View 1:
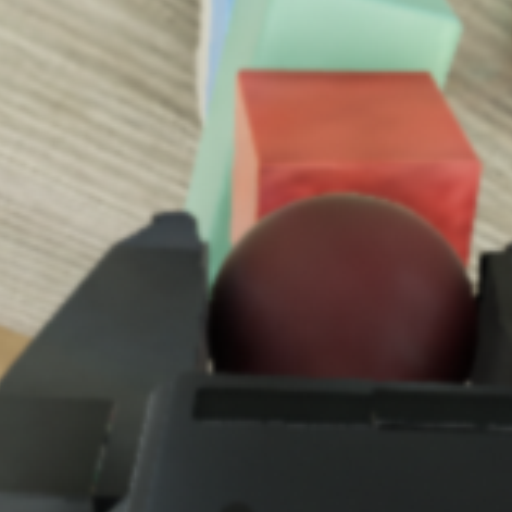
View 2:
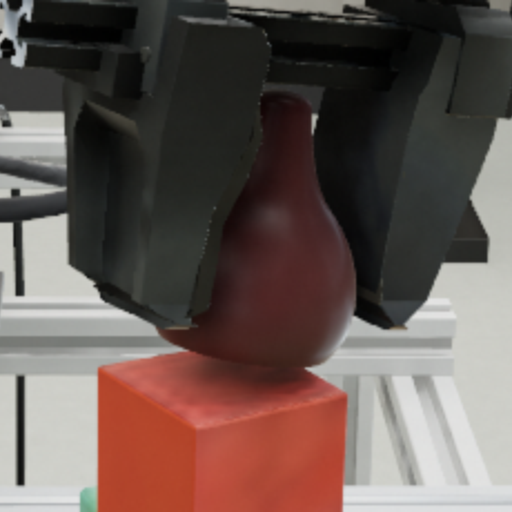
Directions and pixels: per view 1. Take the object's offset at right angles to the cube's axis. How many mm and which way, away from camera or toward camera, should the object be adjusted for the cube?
1.1 mm away from the camera.

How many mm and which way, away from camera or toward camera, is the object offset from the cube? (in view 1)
1.1 mm toward the camera.

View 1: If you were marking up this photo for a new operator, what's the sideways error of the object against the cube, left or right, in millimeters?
Left, 3.5 mm

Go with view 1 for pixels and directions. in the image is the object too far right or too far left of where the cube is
too far left

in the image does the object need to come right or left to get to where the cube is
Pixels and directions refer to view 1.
right

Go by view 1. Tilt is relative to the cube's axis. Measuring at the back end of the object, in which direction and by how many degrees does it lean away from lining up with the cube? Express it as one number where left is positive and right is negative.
+10°

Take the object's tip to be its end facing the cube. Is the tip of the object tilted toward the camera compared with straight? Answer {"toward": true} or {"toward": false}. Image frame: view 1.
{"toward": false}

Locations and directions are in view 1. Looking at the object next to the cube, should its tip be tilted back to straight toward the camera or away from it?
Its tip should be tilted back toward the camera.

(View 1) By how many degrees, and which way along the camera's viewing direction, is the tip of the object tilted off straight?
2° away from the camera
